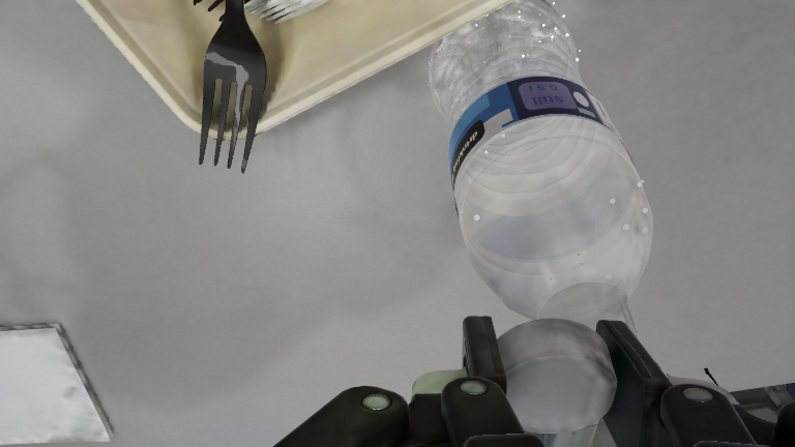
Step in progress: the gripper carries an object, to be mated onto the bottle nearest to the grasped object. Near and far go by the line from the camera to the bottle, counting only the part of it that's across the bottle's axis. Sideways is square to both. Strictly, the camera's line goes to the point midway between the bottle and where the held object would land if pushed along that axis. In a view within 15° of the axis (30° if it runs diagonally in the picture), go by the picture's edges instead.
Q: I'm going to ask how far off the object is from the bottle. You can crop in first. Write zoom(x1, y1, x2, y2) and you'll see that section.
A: zoom(370, 137, 680, 447)
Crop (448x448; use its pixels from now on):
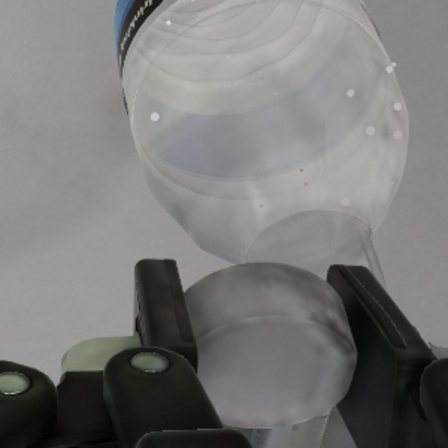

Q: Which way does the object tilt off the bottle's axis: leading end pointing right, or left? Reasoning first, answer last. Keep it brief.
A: Leading end at (255, 319)
10 mm back along its center line: (263, 367)
If it were straight, that would be at (267, 367)
The difference has a component of 3.1 px left
At about 6.22 px/mm, that's 3.1 / 6.22 = 0.5 mm
Its back end leans asin(0.5 / 10) = 3° that way, so its leading end points right
Answer: Right

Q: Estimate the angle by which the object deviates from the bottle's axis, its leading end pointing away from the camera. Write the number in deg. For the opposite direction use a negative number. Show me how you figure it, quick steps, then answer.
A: If it were straight, the object would be seen about 52° from end-on
It's seen about 50° from end-on
Its back end leans 52 - 50 = 2° towards the camera, so its leading end points away from the camera
Answer: 2

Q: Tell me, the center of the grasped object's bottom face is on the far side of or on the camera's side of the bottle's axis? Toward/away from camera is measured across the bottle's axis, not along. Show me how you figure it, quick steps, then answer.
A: Leading end at (255, 319), bottle at (322, 290)
Gap along the axis ≈ 12.3 mm
Pushed straight on, it lands at (241, 266)
Its miss has a component of 42.7 px towards the camera
Scale that way ≈ 3.6 px/mm
Offset = 42.7 / 3.6 = 11.9 mm
Answer: Camera's side
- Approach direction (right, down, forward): [-0.02, -0.62, 0.79]
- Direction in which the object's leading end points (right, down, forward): [0.04, -0.61, 0.79]
